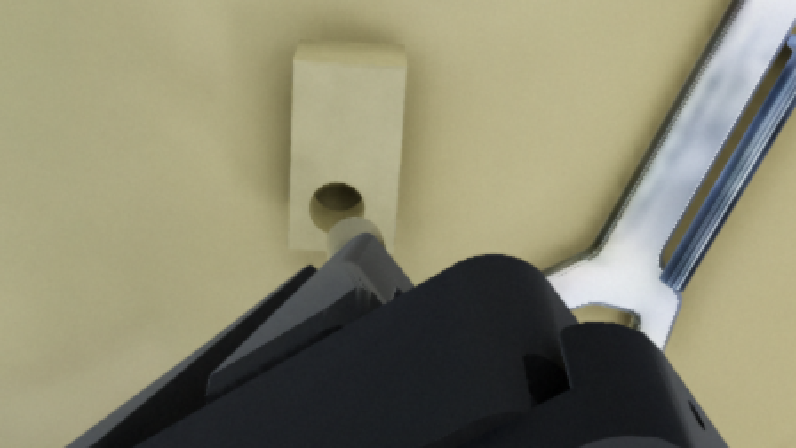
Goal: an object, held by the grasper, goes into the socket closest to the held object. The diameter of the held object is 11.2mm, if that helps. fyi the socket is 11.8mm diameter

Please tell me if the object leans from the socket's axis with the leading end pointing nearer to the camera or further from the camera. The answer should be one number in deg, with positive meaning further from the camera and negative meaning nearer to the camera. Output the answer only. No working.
-4
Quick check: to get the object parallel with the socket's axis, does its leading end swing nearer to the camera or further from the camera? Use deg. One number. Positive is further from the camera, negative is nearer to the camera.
4
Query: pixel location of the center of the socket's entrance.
(337, 208)
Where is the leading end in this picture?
(354, 242)
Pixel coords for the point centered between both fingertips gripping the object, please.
(355, 276)
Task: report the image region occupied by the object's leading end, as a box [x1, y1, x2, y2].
[325, 216, 382, 267]
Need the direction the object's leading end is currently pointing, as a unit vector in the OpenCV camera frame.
[-0.08, -0.44, 0.89]
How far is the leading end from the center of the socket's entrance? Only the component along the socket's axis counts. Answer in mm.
18.8 mm
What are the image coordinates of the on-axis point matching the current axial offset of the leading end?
(334, 242)
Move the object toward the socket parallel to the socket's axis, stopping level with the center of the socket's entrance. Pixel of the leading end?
(355, 209)
